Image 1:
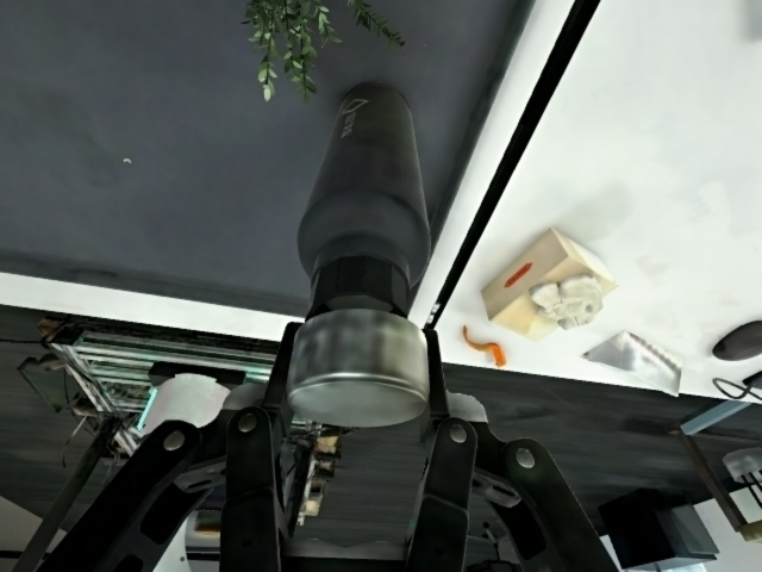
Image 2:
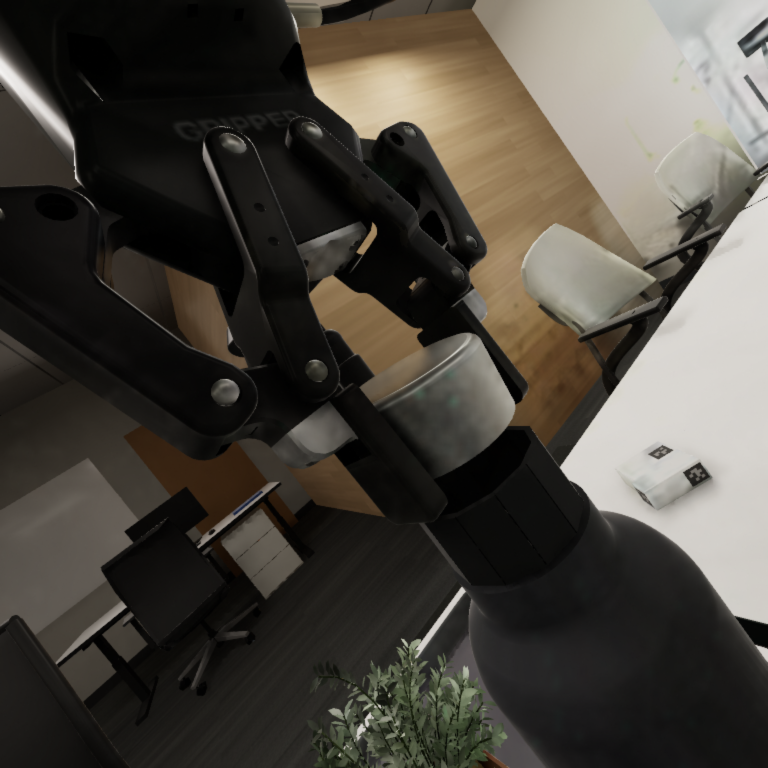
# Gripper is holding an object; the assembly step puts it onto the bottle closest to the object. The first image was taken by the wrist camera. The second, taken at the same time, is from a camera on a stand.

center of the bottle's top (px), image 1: (357, 328)
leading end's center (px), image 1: (361, 344)
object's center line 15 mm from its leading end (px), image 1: (359, 382)
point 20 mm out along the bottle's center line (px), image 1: (353, 369)
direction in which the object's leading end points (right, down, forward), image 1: [0.00, -0.79, 0.62]
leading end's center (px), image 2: (439, 436)
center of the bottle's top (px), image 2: (470, 469)
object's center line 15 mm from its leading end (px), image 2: (415, 396)
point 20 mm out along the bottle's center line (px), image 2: (431, 416)
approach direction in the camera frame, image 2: [0.60, 0.80, 0.05]
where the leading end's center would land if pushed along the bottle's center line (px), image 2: (462, 467)
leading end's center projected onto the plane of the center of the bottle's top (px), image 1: (362, 320)
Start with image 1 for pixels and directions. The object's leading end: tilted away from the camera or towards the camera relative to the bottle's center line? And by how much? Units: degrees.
9° towards
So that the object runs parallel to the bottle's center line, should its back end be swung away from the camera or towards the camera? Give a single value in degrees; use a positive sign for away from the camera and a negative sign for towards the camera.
-9
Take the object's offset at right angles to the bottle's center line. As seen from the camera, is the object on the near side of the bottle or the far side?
near
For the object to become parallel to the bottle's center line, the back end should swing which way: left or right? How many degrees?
1° left
